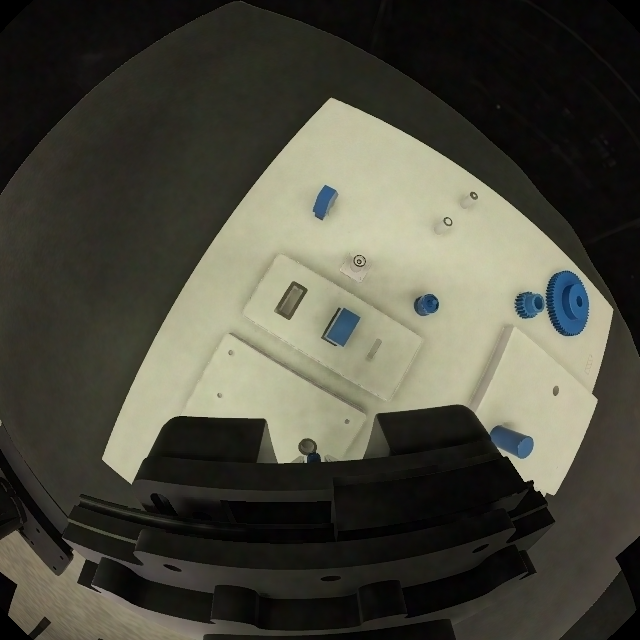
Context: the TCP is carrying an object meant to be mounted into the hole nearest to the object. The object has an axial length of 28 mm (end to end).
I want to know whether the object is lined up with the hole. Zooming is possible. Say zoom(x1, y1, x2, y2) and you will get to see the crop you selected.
zoom(260, 400, 360, 500)
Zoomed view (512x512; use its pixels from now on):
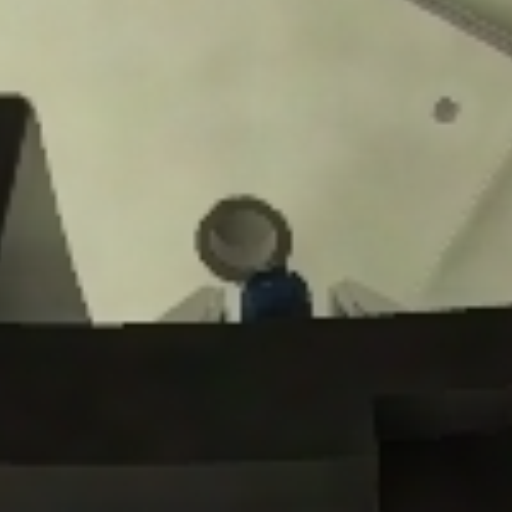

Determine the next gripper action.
Swing the object's rear end 5 degrees nearer to the camera, pivoting on its leading end. Shift the object 4 mm to the left and 1 mm further from the camera. Then slide it straight in.

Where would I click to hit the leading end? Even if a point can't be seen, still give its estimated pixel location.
x=275, y=295

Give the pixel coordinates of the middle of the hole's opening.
x=243, y=241

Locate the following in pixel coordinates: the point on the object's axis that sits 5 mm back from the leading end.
x=277, y=314

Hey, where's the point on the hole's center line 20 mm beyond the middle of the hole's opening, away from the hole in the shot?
x=245, y=295

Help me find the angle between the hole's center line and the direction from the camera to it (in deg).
19 degrees

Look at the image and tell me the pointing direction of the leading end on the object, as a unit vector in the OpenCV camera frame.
[-0.05, 0.00, 1.00]

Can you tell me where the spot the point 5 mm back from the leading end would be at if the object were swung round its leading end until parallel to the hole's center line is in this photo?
x=276, y=311

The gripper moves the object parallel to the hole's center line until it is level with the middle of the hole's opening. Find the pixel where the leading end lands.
x=270, y=236
